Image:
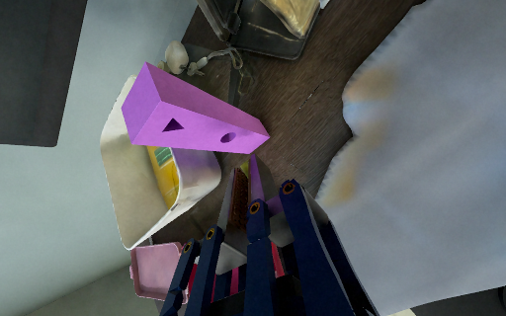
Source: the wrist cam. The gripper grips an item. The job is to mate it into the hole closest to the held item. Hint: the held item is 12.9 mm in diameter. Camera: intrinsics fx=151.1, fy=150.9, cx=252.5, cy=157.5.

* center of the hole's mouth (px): (228, 137)
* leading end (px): (245, 162)
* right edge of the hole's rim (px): (236, 133)
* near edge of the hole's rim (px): (226, 134)
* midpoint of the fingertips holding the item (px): (250, 171)
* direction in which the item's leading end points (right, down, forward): [-0.55, -0.82, 0.12]
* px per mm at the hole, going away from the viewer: 0.5
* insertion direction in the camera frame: [-0.47, -0.83, 0.29]
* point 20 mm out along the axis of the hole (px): (237, 155)
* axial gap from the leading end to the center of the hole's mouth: 2.9 cm
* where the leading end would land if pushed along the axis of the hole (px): (231, 136)
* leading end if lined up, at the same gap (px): (242, 163)

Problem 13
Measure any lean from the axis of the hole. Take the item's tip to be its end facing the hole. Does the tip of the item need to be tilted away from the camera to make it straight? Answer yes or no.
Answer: yes
